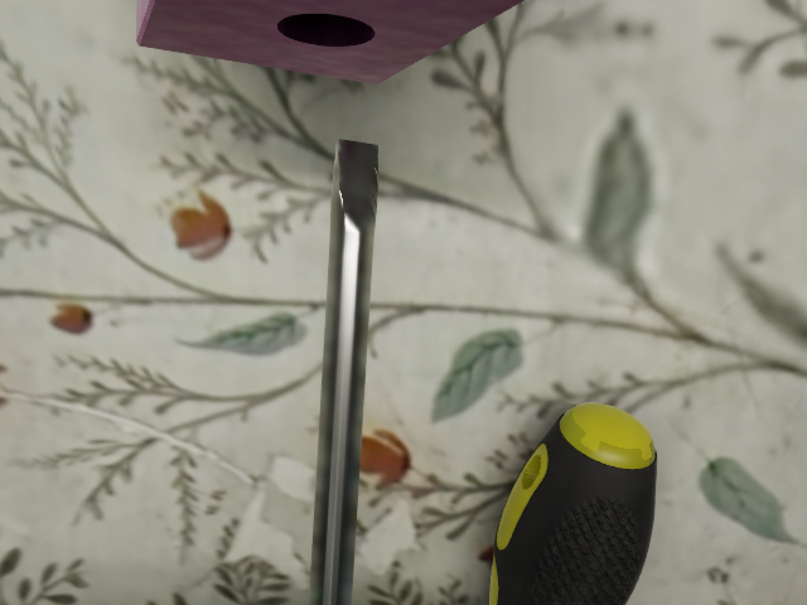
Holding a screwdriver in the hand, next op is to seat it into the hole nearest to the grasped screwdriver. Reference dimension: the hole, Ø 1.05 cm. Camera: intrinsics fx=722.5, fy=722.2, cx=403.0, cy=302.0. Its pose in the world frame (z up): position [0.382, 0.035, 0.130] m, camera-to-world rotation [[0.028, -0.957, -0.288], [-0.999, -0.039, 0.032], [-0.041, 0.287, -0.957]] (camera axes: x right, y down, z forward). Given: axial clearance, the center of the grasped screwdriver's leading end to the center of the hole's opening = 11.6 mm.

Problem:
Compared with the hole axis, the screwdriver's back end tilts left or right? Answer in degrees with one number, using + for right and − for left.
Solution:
-1

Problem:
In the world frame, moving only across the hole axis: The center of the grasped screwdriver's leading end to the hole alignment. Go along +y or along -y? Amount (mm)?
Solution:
+y, 3.7 mm

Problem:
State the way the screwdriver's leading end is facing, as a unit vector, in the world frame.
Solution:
[0.96, -0.02, -0.27]

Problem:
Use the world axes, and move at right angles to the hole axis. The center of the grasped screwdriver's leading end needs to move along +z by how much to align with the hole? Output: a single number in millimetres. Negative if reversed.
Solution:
0.9

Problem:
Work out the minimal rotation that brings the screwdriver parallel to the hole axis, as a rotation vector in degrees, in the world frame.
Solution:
[0, -1, 1]

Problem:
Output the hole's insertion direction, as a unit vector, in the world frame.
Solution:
[0.97, 0.00, -0.26]
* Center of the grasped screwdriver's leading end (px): (357, 142)
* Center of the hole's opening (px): (326, 31)
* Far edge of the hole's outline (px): (326, 46)
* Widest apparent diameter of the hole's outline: 98 px
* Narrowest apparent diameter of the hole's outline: 32 px
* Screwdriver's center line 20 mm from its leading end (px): (346, 325)
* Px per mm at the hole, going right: 9.4
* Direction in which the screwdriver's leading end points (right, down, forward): [0.06, -1.00, -0.02]
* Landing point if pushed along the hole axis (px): (361, 35)
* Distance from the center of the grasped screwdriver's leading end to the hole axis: 3.8 mm
